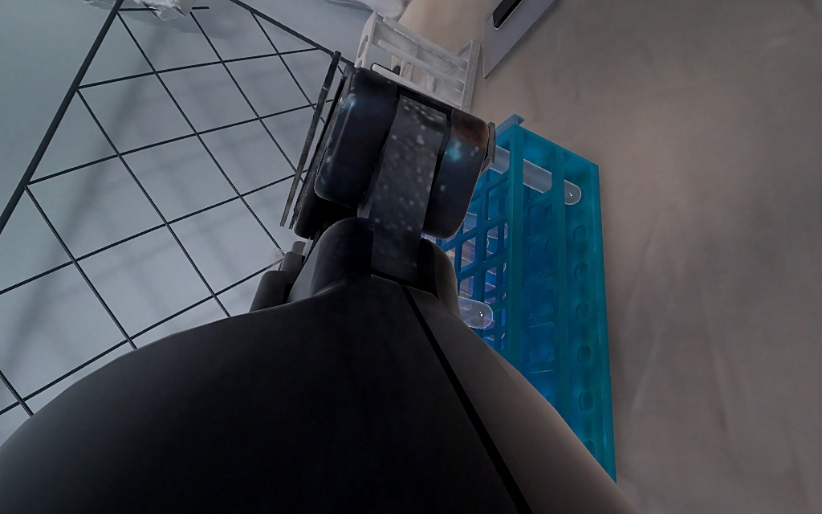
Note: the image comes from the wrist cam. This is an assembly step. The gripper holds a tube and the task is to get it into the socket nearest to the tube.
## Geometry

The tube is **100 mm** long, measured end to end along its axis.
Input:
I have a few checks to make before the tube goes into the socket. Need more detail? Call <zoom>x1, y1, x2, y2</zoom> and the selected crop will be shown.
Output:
<zoom>420, 270, 540, 390</zoom>
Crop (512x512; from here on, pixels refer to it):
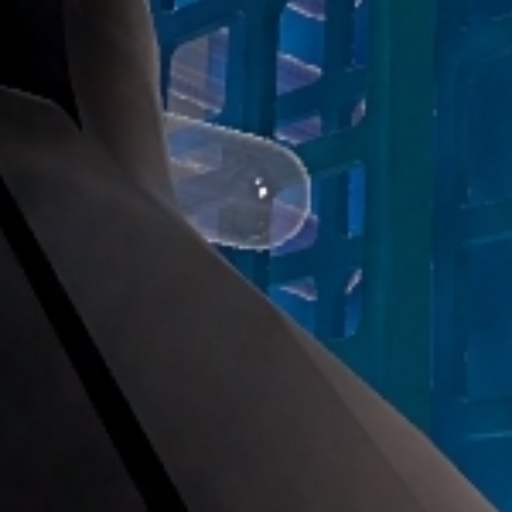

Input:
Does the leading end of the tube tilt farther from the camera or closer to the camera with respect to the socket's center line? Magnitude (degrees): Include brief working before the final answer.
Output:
Leading end at (299, 204)
10 mm back along its center line: (223, 185)
If it were straight, that would be at (224, 184)
The difference has a component of 1.0 px farther from the camera
At about 5.5 px/mm, that's 1.0 / 5.5 = 0.2 mm
Its back end leans asin(0.2 / 10) = 1° that way, so its leading end points closer to the camera
=> 1° closer

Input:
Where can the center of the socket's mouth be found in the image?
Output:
(305, 257)

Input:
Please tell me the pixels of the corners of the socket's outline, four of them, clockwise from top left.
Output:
(256, 187), (364, 156), (359, 335), (248, 355)

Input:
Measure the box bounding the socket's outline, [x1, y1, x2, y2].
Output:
[248, 156, 364, 355]

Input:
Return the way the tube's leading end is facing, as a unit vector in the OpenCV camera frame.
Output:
[0.87, 0.26, 0.42]

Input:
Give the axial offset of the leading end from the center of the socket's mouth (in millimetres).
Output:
2.4

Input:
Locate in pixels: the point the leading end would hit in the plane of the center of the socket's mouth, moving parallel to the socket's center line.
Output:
(317, 209)
